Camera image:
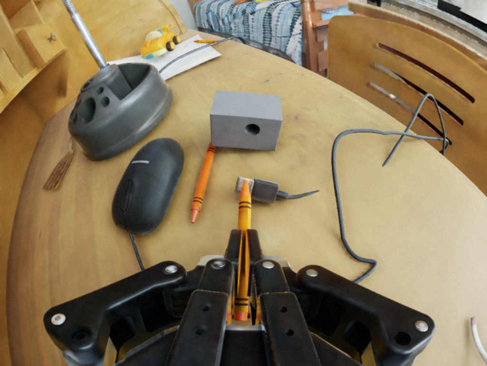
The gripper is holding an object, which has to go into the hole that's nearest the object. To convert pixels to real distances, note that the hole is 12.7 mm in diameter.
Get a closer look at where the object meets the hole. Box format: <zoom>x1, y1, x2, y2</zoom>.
<zoom>180, 110, 310, 240</zoom>
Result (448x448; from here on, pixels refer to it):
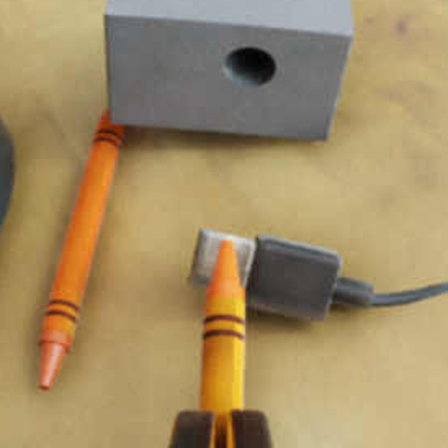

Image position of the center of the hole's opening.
(249, 67)

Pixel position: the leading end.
(226, 241)

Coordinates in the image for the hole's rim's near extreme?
(250, 47)

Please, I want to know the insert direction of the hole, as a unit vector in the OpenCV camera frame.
[0.05, -0.82, 0.58]

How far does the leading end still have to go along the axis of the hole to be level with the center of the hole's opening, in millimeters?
50.6 mm

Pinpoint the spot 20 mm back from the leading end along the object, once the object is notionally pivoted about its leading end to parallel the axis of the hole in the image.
(222, 328)

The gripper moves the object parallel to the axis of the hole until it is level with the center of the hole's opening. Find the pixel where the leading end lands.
(235, 72)

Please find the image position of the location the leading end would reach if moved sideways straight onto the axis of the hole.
(244, 236)

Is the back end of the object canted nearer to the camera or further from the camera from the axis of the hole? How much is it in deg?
7° further

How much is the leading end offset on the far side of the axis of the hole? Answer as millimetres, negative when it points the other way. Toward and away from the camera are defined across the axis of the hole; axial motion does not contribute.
+1.8
